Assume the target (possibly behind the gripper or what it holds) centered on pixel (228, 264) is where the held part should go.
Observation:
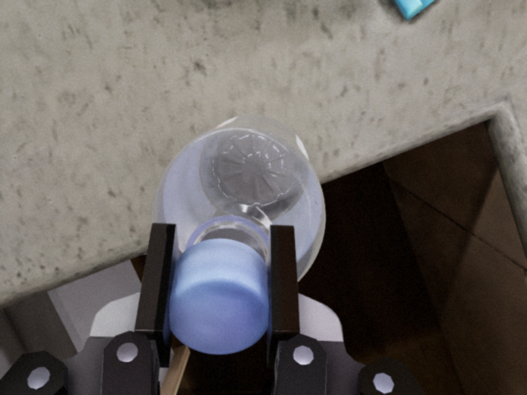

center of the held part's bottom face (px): (221, 277)
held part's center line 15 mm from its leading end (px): (218, 310)
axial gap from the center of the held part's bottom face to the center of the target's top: 6 mm
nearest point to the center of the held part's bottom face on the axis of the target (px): (226, 270)
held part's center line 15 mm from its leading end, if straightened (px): (215, 296)
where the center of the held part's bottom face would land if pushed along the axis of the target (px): (222, 271)
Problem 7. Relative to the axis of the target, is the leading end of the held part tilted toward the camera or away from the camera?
toward
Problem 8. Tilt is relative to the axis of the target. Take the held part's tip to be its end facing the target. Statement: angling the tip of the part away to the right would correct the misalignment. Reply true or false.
true
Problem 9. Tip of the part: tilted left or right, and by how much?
Left by 7°
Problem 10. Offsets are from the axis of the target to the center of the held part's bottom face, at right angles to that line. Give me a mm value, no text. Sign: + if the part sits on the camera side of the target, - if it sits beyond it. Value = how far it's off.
-3
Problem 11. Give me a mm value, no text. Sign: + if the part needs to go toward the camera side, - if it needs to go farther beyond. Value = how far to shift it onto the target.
3
